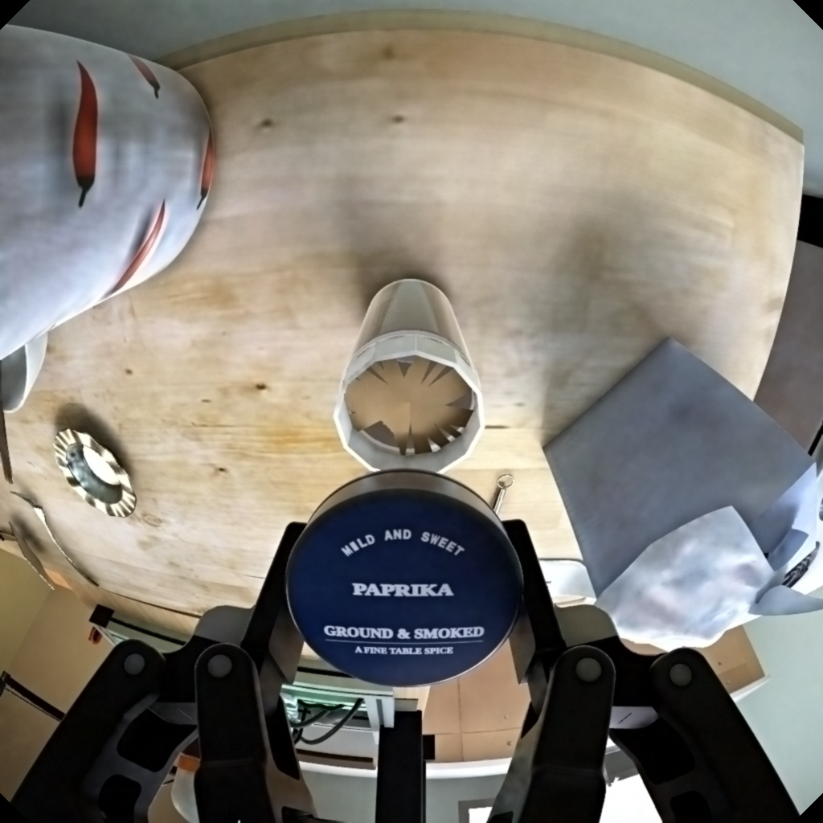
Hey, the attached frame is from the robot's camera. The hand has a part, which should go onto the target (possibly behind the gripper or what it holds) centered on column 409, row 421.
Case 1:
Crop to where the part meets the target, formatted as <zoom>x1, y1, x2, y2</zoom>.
<zoom>180, 300, 670, 790</zoom>
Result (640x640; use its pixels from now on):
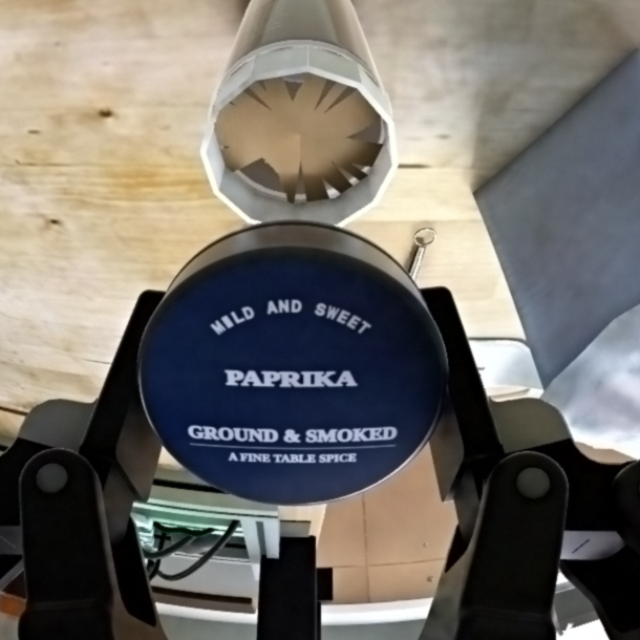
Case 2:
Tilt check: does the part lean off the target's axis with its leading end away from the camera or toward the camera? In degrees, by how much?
27 degrees away
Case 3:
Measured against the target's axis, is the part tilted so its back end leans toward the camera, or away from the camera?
Toward
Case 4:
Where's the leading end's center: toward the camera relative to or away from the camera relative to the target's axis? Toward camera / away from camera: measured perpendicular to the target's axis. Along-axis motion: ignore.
Away
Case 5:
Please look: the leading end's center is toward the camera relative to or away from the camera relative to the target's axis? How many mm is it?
16.1 mm away
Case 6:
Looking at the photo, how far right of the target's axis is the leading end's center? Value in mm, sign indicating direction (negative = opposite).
-0.2
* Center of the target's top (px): (299, 159)
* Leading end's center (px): (293, 353)
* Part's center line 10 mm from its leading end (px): (292, 380)
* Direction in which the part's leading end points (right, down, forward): [0.01, -0.08, 1.00]
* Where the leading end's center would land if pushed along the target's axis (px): (297, 214)
